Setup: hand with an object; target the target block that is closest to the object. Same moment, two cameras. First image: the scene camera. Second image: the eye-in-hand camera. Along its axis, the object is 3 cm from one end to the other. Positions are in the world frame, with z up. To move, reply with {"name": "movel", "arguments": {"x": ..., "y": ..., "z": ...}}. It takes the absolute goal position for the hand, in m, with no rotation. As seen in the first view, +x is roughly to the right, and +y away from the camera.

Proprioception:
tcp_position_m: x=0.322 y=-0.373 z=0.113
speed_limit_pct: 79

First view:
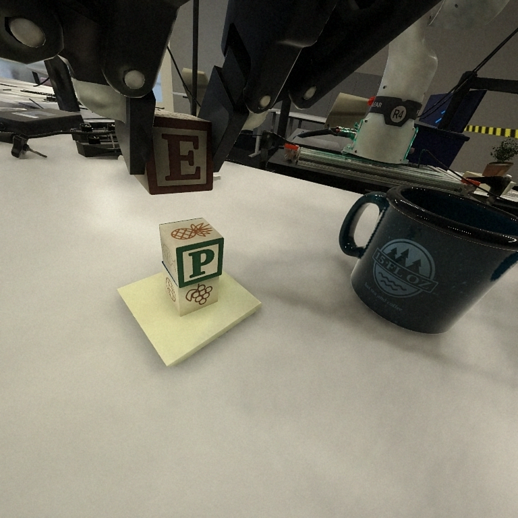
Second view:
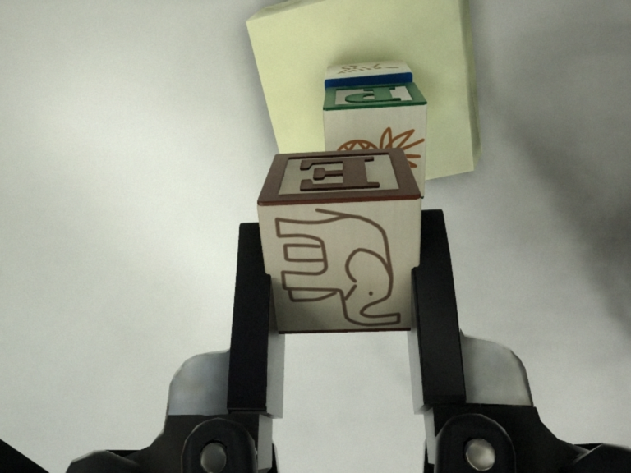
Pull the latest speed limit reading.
79%

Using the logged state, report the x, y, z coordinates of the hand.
x=0.322 y=-0.373 z=0.113

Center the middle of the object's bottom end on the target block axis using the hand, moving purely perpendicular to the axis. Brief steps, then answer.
Now at x=0.322 y=-0.373 z=0.113
Move by x=0.007 y=0.007 z=0.000
x: 0.322 + 0.007 = 0.329
y: -0.373 + 0.007 = -0.366
z: 0.113 + 0.000 = 0.113
So: {"name": "movel", "arguments": {"x": 0.329, "y": -0.366, "z": 0.113}}

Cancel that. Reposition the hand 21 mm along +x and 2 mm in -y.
{"name": "movel", "arguments": {"x": 0.343, "y": -0.375, "z": 0.113}}
